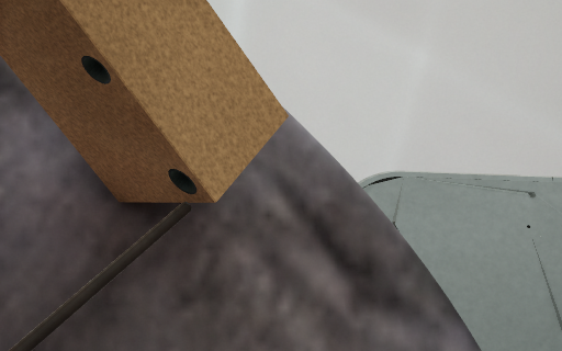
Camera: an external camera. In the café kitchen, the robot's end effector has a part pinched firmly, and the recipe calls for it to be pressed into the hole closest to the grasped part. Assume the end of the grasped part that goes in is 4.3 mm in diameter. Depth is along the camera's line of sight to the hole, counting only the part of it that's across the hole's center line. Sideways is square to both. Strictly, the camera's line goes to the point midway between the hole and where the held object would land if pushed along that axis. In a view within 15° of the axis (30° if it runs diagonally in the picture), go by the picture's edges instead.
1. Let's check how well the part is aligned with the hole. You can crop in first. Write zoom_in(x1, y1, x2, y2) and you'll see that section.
zoom_in(110, 140, 260, 290)
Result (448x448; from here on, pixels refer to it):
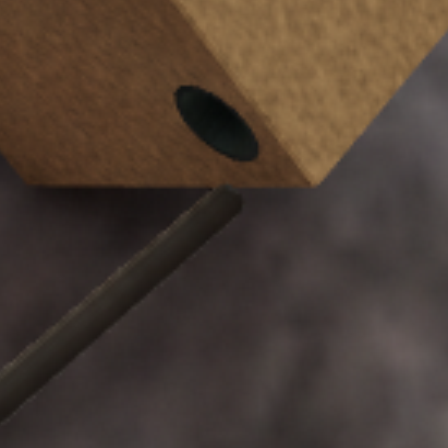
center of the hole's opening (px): (216, 123)
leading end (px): (235, 194)
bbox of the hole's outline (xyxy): [181, 91, 252, 156]
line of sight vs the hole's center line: 65°
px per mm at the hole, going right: 9.1
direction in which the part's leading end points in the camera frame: [0.69, -0.61, 0.39]
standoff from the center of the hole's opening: 5.3 mm
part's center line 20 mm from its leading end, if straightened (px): (124, 324)
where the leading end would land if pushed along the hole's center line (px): (263, 160)
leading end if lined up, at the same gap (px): (187, 157)

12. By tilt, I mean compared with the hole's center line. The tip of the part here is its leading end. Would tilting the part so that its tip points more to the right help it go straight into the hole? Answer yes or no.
no

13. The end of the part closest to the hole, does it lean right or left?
It leans right.

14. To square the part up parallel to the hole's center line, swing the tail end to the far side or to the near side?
near side

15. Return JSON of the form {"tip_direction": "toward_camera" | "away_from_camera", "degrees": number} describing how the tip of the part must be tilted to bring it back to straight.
{"tip_direction": "away_from_camera", "degrees": 6}
